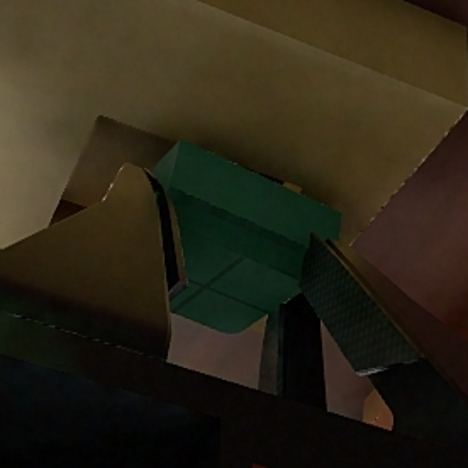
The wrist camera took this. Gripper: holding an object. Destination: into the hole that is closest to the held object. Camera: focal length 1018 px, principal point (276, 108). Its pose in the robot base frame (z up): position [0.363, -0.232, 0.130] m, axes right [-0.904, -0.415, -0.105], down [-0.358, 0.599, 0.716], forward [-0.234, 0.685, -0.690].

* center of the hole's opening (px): (167, 211)
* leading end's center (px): (218, 216)
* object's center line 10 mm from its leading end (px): (209, 265)
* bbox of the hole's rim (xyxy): [45, 114, 302, 291]
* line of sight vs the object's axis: 58 degrees
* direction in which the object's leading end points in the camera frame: [0.13, -0.77, 0.63]
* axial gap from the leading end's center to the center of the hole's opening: 2.0 mm
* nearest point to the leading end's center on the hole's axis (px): (166, 219)
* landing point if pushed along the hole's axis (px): (220, 207)
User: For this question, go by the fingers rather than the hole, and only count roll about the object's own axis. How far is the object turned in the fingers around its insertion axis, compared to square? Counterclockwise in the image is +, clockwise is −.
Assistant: -8°
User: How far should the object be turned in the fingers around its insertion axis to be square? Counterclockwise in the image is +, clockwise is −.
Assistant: 8°
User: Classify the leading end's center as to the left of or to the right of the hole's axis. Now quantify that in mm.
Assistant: right, 9.0 mm
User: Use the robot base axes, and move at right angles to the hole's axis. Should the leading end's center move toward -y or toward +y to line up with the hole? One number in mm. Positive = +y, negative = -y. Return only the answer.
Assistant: 6.1
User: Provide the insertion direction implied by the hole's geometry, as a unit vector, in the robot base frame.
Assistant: [0.00, 0.00, -1.00]
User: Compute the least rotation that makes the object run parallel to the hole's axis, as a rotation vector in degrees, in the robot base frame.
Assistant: [5, 1, 0]
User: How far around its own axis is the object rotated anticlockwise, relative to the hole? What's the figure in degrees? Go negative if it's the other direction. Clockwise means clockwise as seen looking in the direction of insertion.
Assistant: -9
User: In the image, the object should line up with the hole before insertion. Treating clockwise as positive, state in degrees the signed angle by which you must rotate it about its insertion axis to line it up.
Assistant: -9°
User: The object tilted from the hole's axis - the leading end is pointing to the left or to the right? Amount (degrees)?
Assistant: 0 degrees
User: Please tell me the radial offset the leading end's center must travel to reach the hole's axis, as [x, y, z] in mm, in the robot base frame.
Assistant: [7.8, 6.1, 0.0]
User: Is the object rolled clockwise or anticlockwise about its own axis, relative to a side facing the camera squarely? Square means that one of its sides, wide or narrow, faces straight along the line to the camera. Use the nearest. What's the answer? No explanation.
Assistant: clockwise
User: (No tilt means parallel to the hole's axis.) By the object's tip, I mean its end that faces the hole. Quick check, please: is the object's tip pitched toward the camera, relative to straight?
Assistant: Yes
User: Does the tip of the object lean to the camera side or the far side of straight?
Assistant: It leans to the camera side, by 5°.
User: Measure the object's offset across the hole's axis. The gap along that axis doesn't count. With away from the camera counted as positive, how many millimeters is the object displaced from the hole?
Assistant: -4.0 mm
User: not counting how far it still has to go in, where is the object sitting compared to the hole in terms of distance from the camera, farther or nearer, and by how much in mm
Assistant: nearer, 4.0 mm
